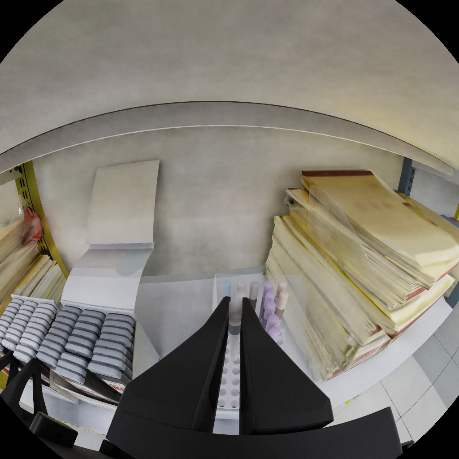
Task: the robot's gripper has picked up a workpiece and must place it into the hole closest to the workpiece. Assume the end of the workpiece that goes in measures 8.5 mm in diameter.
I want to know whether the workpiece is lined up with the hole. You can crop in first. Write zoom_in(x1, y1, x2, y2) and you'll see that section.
zoom_in(190, 300, 290, 400)
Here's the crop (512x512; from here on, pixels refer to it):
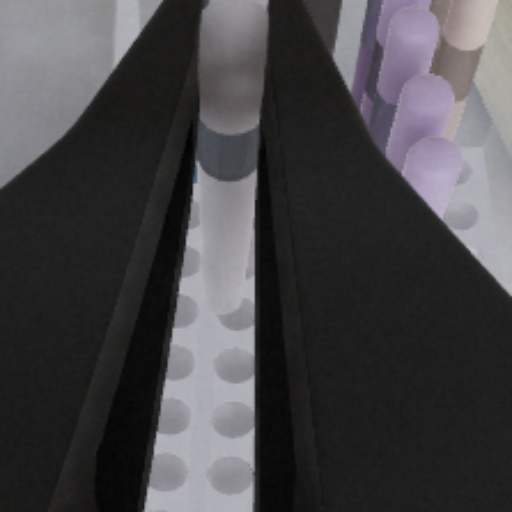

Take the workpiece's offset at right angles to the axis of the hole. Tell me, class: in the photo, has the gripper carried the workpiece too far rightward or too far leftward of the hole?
It has carried it too far leftward.

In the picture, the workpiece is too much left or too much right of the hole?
Too much left

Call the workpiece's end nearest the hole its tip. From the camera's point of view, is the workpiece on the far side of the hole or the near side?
The near side

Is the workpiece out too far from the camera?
No

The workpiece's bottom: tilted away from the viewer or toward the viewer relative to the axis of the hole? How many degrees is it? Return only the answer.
Away, 13°

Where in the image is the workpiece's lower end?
(222, 297)

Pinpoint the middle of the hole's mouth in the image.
(237, 312)

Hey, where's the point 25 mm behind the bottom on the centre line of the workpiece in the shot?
(223, 273)

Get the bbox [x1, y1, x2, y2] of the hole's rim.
[217, 295, 258, 330]

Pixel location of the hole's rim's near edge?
(236, 330)

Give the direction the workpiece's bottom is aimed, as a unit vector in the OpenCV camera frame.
[0.01, 0.76, 0.65]

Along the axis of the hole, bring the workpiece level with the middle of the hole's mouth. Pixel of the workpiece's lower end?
(221, 322)
